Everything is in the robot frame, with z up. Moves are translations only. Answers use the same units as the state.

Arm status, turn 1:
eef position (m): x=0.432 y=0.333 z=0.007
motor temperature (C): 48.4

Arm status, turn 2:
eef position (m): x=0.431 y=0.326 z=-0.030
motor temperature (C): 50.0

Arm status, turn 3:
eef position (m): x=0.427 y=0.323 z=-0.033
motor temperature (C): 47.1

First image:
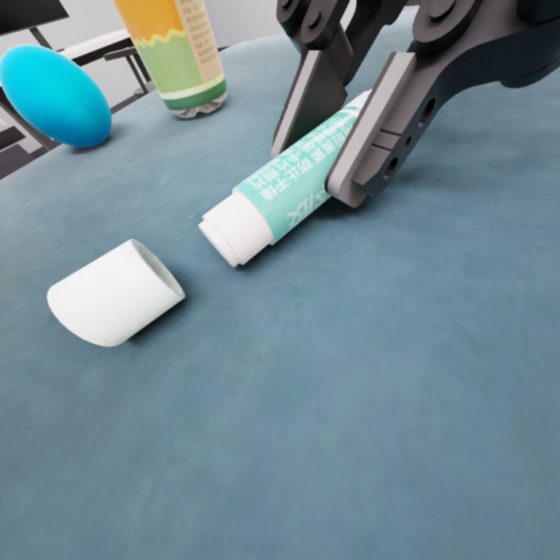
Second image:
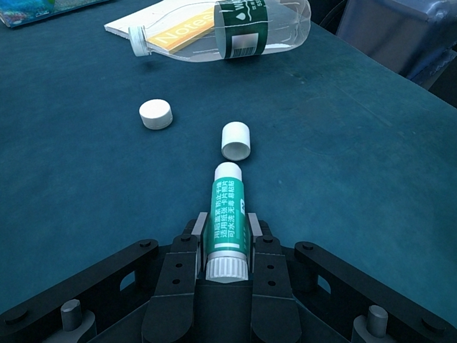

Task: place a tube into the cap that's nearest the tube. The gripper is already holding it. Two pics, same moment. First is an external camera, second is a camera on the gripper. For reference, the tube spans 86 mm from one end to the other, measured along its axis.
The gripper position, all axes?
x=0.427 y=0.323 z=-0.033

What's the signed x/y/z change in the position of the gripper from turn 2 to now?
x=-0.004 y=-0.003 z=-0.003
